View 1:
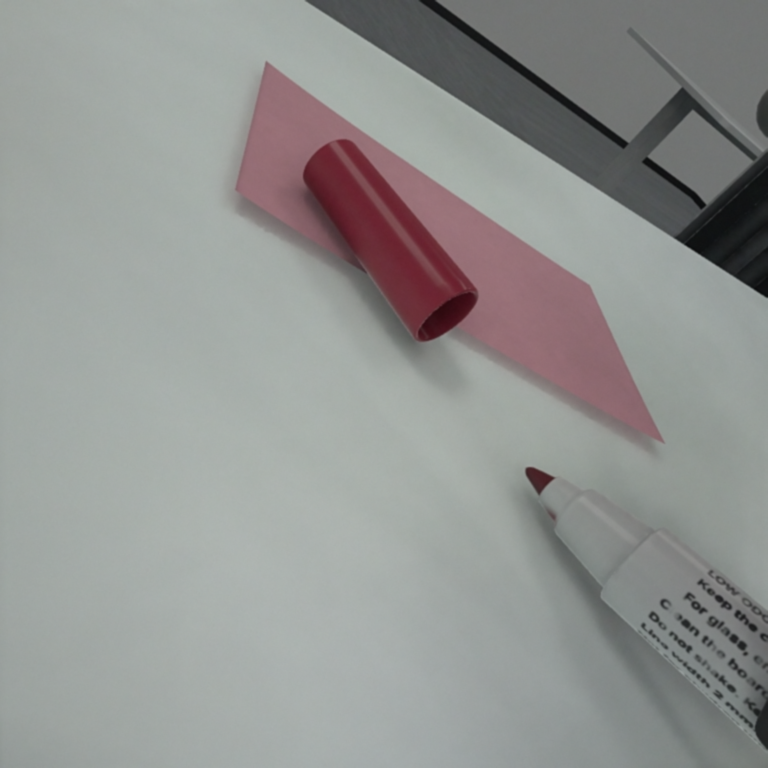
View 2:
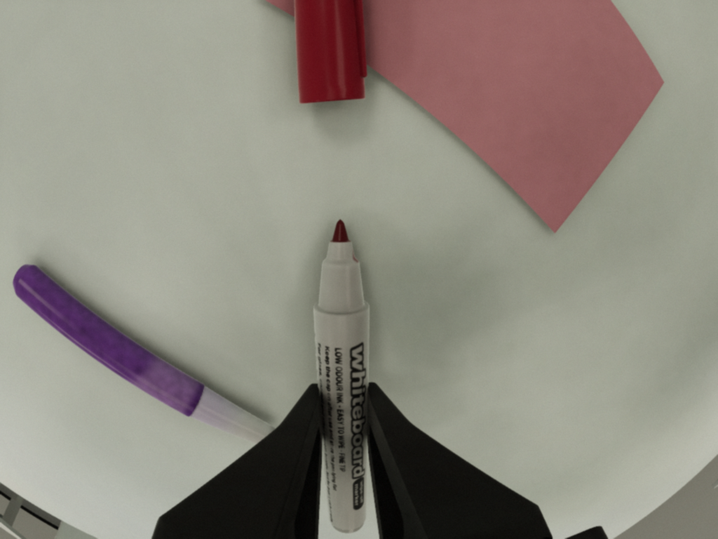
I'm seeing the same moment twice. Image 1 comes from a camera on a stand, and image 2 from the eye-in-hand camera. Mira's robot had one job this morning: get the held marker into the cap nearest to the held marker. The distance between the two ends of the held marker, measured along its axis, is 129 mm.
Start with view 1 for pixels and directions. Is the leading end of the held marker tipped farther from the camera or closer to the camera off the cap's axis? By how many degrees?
10 deg farther
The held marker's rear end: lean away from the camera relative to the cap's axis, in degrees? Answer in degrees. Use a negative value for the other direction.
-10
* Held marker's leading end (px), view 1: (525, 467)
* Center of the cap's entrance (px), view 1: (447, 316)
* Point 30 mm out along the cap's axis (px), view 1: (541, 438)
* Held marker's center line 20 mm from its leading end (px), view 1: (609, 541)
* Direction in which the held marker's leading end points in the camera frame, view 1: [-0.64, -0.59, 0.49]
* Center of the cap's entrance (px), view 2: (332, 100)
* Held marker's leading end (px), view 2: (340, 218)
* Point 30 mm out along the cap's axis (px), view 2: (341, 218)
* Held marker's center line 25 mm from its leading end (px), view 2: (341, 304)
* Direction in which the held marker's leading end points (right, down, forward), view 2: [0.00, -0.97, -0.22]
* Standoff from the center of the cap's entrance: 32.2 mm
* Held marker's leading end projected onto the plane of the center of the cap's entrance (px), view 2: (331, 101)
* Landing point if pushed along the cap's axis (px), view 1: (427, 337)
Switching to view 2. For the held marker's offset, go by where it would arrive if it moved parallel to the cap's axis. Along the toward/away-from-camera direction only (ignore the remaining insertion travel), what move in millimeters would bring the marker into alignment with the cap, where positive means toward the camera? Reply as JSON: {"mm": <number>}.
{"mm": 6.0}
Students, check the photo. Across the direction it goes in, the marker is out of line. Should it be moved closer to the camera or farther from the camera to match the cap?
Closer
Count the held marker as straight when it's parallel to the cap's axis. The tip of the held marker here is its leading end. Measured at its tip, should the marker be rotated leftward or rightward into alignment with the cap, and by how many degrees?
Leftward, 4°
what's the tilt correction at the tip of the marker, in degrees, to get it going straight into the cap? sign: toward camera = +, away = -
+15°
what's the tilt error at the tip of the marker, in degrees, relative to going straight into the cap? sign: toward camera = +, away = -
-15°
